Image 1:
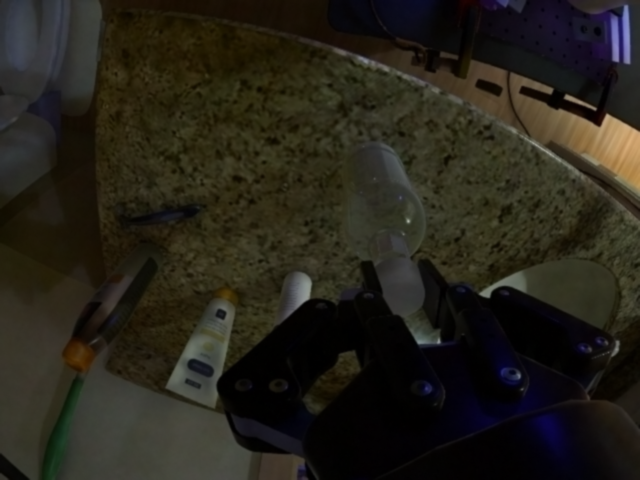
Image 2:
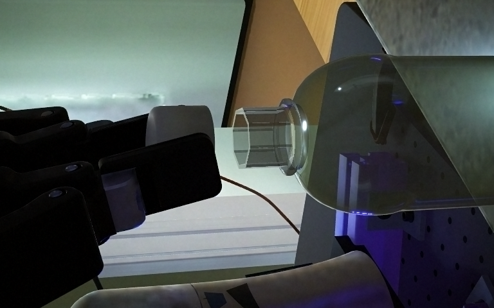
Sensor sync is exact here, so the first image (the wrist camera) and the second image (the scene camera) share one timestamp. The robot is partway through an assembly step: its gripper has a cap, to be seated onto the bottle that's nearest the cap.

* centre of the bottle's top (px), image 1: (392, 265)
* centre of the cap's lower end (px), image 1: (394, 276)
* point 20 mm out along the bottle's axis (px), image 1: (397, 288)
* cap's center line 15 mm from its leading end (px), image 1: (398, 296)
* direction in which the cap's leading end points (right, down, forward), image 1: [0.03, -0.57, 0.82]
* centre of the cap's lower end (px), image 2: (205, 145)
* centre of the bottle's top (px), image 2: (240, 138)
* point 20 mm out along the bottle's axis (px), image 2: (185, 140)
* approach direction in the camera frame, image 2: [0.96, -0.03, 0.29]
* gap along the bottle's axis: 12.9 mm
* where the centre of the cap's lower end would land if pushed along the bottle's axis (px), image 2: (240, 144)
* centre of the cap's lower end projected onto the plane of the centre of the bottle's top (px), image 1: (391, 262)

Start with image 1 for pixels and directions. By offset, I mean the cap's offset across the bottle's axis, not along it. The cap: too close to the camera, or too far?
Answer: Too close

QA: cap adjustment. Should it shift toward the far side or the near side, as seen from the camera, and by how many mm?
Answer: Far side, 2.0 mm

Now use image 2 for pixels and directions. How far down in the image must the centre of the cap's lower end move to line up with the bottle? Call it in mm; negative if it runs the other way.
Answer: -2.0

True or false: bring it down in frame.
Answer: False
